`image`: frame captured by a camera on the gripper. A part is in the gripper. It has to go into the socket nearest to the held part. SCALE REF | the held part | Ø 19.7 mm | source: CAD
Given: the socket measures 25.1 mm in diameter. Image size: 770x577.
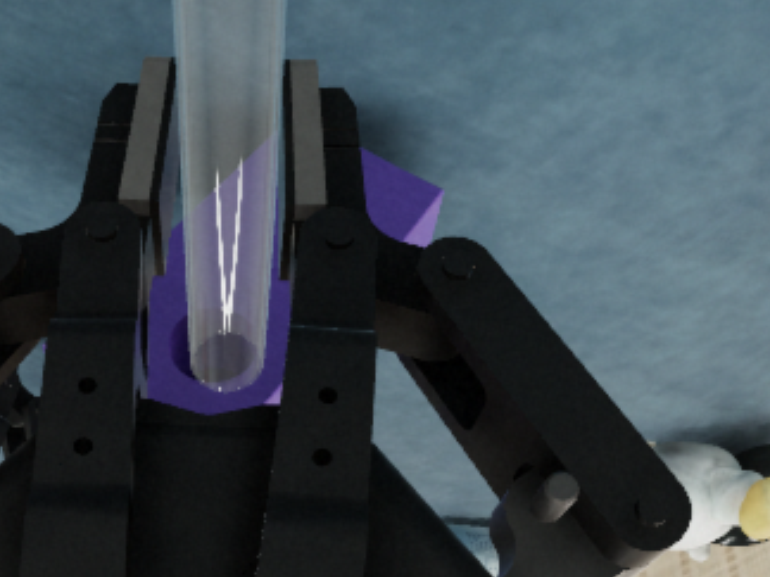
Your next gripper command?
Move the part 3.7 mm left and 9.3 mm to the far side. Then push it straight in.
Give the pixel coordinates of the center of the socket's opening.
(213, 344)
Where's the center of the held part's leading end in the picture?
(226, 361)
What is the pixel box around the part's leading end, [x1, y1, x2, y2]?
[190, 331, 263, 392]
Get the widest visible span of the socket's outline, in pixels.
89 px
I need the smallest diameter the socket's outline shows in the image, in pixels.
74 px
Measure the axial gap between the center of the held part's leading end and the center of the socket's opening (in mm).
6.3 mm
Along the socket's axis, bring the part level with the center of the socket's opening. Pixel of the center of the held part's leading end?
(226, 371)
